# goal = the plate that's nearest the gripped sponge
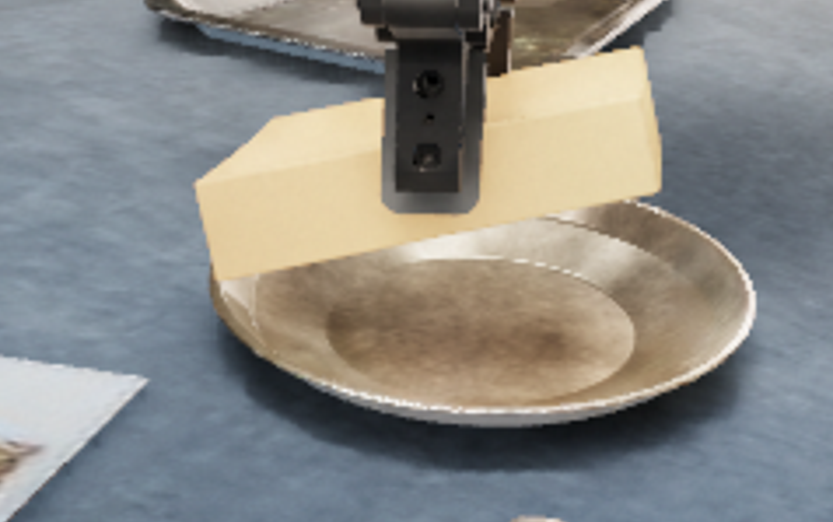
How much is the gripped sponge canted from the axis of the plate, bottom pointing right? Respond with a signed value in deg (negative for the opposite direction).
17

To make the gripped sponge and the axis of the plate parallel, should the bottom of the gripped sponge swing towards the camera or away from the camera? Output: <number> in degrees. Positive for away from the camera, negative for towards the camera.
7

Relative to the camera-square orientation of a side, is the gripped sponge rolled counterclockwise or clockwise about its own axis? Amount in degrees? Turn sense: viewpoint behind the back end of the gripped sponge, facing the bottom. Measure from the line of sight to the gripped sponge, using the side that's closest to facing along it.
clockwise, 9°

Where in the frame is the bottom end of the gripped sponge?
(460, 196)

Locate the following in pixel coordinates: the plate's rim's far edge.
(501, 177)

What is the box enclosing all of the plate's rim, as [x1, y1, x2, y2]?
[221, 175, 741, 403]

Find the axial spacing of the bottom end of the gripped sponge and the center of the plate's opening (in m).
0.0219 m

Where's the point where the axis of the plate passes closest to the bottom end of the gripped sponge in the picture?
(503, 190)

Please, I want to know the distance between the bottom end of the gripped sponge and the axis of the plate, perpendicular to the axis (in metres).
0.0122 m
